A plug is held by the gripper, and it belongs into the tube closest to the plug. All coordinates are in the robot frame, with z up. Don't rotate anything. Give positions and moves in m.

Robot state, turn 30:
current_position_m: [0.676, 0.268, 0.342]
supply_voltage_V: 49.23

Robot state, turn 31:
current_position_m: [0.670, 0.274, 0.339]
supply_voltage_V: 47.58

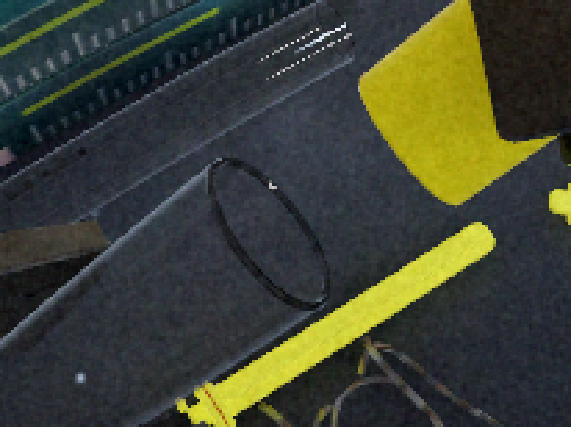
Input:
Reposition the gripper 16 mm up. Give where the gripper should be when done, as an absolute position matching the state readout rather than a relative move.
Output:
[0.670, 0.274, 0.355]
